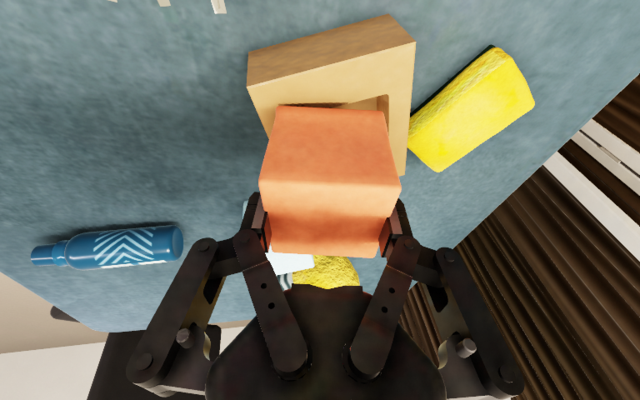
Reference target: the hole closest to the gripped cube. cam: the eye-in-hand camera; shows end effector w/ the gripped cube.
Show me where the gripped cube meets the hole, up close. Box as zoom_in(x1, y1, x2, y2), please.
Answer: zoom_in(190, 0, 430, 240)
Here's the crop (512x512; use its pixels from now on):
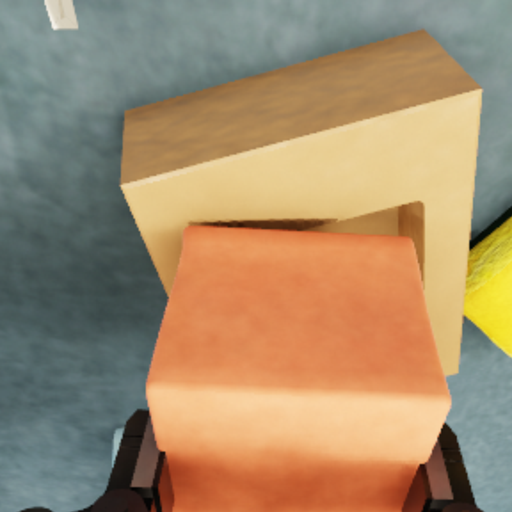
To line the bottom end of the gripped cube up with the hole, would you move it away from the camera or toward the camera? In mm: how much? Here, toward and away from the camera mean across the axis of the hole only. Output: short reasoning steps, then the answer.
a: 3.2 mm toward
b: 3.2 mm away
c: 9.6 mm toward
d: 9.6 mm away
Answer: Leading end at x=291, y=318, hole at x=325, y=315
Gap along the axis ≈ 7.5 mm
Pushed straight in, it lands at x=288, y=305
Its miss has a component of 20.4 px toward the camera
Scale that way ≈ 2.13 px/mm
Offset = 20.4 / 2.13 = 9.6 mm
Answer: d
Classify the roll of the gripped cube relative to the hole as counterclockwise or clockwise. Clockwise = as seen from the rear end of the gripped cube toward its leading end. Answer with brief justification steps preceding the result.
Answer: Across its leading end, its midline runs from x=192, y=314 to x=390, y=323
Matched to the hole, that would run from x=196, y=331 to x=392, y=304
So it's rolled about 13° clockwise
Answer: clockwise
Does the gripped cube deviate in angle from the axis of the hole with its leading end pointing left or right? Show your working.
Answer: Leading end at x=291, y=318
50 mm back along its center line: x=290, y=427
If it were straight, that would be at x=319, y=427
The difference has a component of 27.5 px left
At about 3.4 px/mm, that's 27.5 / 3.4 = 8.1 mm
Its rear end leans asin(8.1 / 50) = 9° that way, so its leading end points right
Answer: right
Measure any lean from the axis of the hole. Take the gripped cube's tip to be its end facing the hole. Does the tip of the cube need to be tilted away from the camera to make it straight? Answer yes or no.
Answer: no
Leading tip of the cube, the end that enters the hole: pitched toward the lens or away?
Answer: Away
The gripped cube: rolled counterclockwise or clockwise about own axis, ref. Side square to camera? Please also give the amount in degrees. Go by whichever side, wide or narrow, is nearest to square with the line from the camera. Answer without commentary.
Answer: 3° clockwise
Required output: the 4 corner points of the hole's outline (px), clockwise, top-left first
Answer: x=199, y=256, x=425, y=198, x=423, y=361, x=250, y=402
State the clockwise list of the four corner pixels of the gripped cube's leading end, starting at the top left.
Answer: x=184, y=222, x=412, y=234, x=373, y=392, x=199, y=383
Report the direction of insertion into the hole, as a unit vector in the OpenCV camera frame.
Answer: [-0.14, -0.76, 0.63]
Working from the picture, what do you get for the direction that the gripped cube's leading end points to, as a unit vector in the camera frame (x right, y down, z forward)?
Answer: [0.02, -0.76, 0.65]
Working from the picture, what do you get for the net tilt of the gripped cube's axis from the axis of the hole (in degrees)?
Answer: 10
